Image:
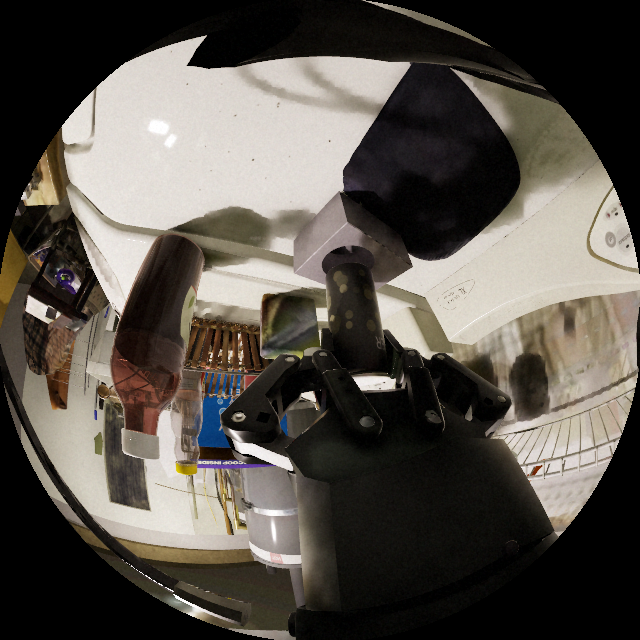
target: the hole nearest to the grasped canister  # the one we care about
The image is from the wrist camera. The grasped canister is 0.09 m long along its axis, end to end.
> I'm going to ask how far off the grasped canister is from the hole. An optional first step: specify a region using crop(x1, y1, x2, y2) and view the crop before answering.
crop(200, 160, 440, 400)
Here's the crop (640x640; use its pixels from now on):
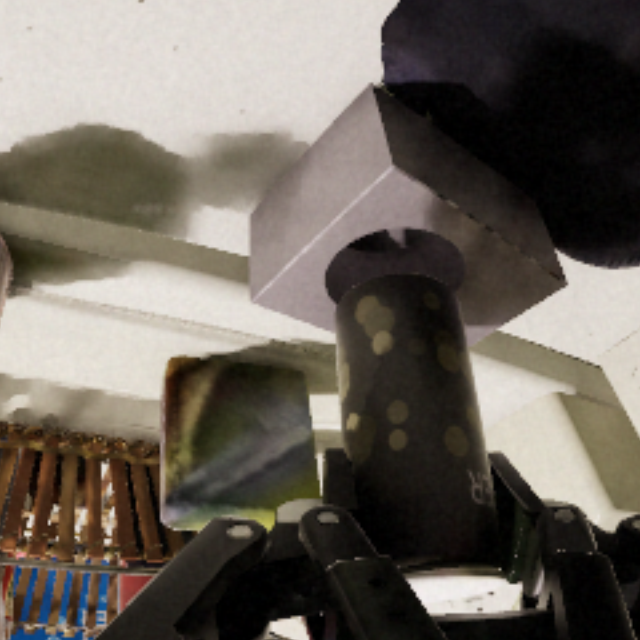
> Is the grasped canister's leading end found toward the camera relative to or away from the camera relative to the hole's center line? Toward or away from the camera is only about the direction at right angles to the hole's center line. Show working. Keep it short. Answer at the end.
Leading end at (396, 309), hole at (395, 278)
Gap along the axis ≈ 7.1 mm
Pushed straight in, it lands at (392, 291)
Its miss has a component of 13.1 px away from the camera
Scale that way ≈ 1.9 px/mm
Offset = 13.1 / 1.9 = 6.9 mm
Answer: away
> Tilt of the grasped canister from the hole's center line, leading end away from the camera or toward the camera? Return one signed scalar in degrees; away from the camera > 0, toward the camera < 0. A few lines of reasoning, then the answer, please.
Leading end at (396, 309)
50 mm back along its center line: (417, 453)
If it were straight, that would be at (420, 451)
The difference has a component of 1.2 px away from the camera
At about 1.33 px/mm, that's 1.2 / 1.33 = 0.9 mm
Its tail end leans asin(0.9 / 50) = 1° that way, so its leading end points toward the camera
Answer: -1
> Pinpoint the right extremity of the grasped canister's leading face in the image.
(457, 299)
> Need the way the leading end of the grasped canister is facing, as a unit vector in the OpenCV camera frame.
[-0.07, -0.91, 0.41]
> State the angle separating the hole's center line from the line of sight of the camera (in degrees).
51
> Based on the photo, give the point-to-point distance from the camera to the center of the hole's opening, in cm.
19.2 cm
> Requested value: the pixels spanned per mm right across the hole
3.1
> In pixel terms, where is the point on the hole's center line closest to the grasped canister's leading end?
(399, 295)
